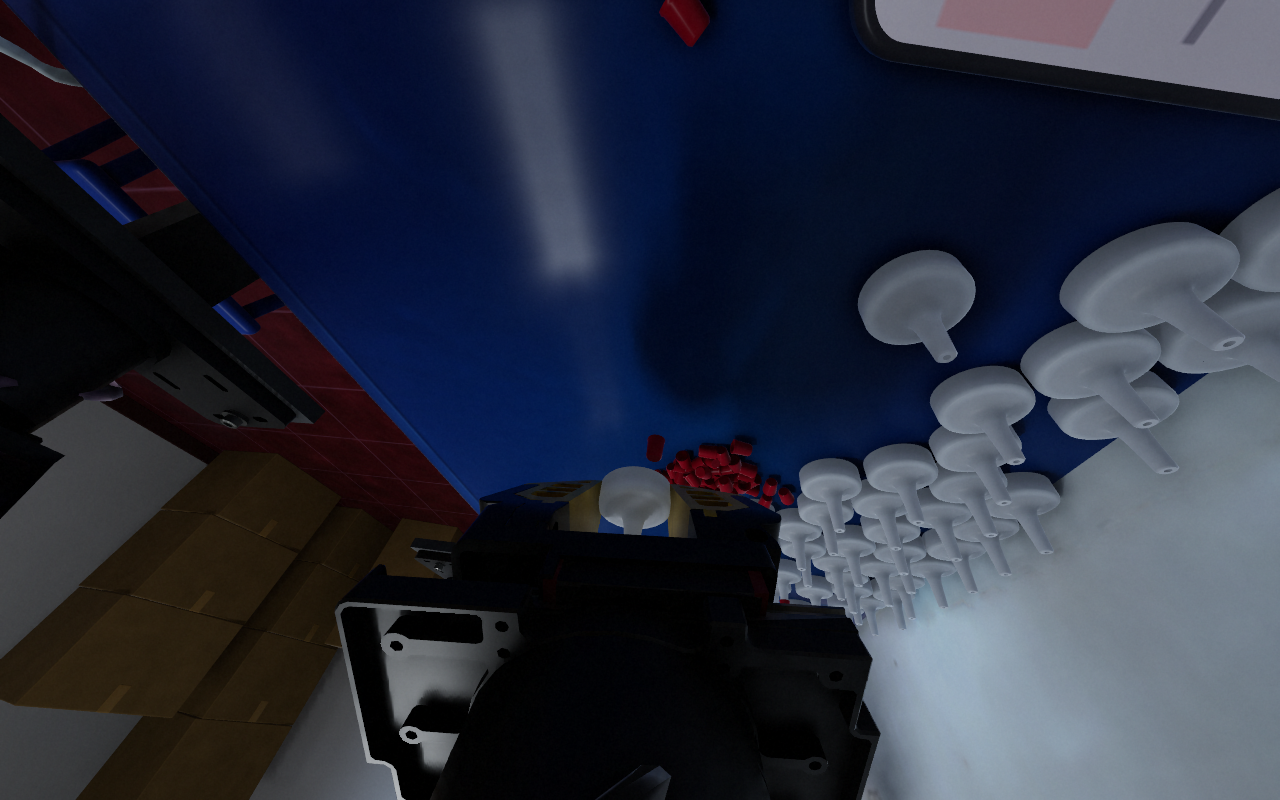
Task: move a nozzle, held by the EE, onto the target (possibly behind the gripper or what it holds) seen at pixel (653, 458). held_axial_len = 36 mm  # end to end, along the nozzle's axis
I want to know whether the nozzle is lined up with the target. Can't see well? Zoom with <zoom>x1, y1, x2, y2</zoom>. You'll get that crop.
<zoom>560, 430, 710, 580</zoom>
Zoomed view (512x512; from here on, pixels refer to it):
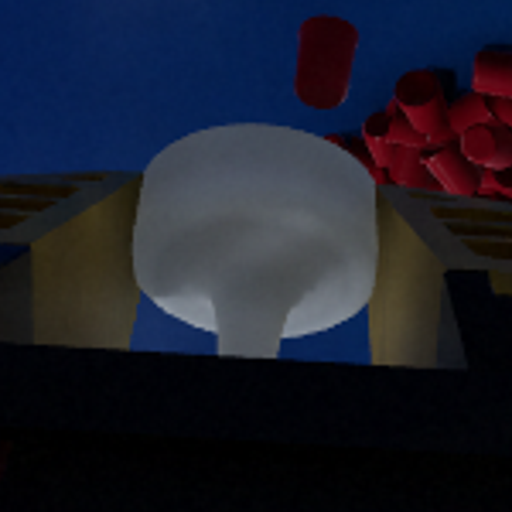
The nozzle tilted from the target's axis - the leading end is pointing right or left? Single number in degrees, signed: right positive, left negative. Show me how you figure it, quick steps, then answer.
Leading end at [259, 201]
20 mm back along its center line: [248, 338]
If it were straight, that would be at [233, 347]
The difference has a component of 14.0 px right
At about 8.23 px/mm, that's 14.0 / 8.23 = 1.7 mm
Its rear end leans asin(1.7 / 20) = 5° that way, so its leading end points left
Answer: -5
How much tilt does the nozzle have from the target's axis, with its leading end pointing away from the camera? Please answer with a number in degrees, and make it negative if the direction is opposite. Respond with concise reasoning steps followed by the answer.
Leading end at [259, 201]
20 mm back along its center line: [248, 338]
If it were straight, that would be at [233, 347]
The difference has a component of 9.1 px toward the camera
At about 3.3 px/mm, that's 9.1 / 3.3 = 2.8 mm
Its rear end leans asin(2.8 / 20) = 8° that way, so its leading end points away from the camera
Answer: 8
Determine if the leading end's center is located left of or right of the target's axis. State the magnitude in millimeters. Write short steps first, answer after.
Leading end at [259, 201], target at [319, 97]
Gap along the axis ≈ 11.5 mm
Pushed straight on, it lands at [273, 127]
Its miss has a component of 40.4 px left
Scale that way ≈ 7.36 px/mm
Offset = 40.4 / 7.36 = 5.5 mm
Answer: left, 5.5 mm
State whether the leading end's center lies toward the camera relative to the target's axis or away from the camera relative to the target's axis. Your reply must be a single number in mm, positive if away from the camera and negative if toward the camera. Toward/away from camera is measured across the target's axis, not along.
9.6
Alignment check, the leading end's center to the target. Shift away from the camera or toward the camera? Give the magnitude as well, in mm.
toward, 9.6 mm
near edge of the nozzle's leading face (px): [270, 123]
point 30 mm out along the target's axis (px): [285, 311]
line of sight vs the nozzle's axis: 54 degrees
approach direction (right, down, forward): [0.16, -0.73, 0.66]
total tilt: 9 degrees
